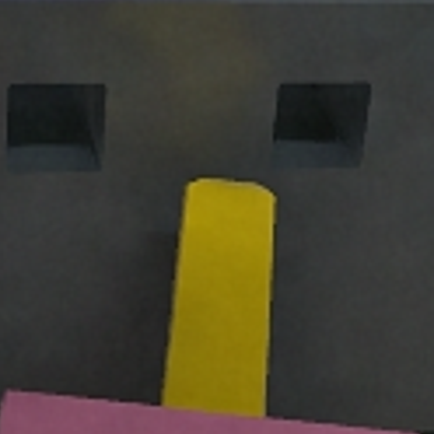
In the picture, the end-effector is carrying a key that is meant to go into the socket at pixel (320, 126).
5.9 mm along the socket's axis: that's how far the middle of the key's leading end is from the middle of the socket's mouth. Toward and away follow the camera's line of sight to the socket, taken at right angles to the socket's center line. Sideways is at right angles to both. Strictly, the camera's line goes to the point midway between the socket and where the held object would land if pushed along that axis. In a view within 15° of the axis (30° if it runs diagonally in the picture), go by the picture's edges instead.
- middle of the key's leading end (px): (227, 204)
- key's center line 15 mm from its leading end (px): (218, 315)
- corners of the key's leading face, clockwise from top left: (194, 169), (267, 177), (259, 238), (187, 230)
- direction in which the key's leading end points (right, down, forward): [0.04, -0.63, 0.78]
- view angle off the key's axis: 33°
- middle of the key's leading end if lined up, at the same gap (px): (337, 159)
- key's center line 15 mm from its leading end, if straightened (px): (267, 300)
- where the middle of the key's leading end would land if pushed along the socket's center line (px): (213, 170)
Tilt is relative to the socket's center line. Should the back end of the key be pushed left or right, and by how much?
Right, 14°
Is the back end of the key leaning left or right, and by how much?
Left, 14°
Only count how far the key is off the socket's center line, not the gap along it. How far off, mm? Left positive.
9.5 mm
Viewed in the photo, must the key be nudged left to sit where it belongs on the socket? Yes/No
No
